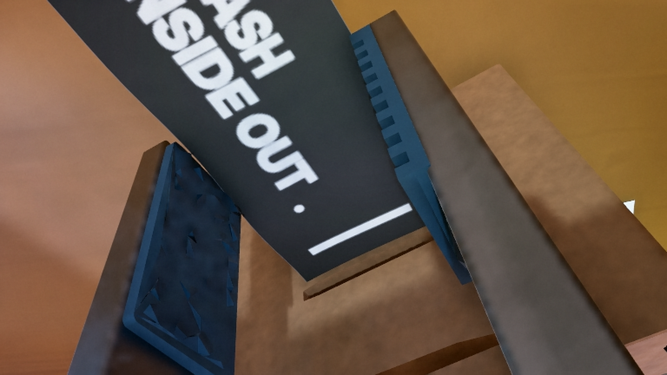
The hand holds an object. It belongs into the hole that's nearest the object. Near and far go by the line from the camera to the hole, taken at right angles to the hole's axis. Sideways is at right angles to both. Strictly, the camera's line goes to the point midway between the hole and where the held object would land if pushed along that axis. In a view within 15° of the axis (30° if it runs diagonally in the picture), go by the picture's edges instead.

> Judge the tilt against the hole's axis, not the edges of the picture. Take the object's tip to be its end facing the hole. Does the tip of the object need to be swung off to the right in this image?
Yes.
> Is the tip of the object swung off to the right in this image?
No.
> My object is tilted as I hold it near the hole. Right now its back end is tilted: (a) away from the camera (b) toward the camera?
a
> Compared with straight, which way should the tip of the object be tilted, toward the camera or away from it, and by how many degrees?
Away from the camera, 1.9°
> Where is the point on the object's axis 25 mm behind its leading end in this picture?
(327, 183)
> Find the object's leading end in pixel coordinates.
(375, 249)
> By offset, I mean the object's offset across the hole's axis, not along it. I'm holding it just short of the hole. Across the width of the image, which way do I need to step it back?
To the left.
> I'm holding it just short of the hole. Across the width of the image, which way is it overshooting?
To the right.
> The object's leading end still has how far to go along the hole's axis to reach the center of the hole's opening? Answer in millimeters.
3.8 mm
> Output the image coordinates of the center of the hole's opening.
(376, 260)
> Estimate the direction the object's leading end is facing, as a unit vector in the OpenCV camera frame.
[0.47, 0.66, 0.59]
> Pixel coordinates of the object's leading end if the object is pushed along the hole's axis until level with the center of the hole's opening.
(382, 257)
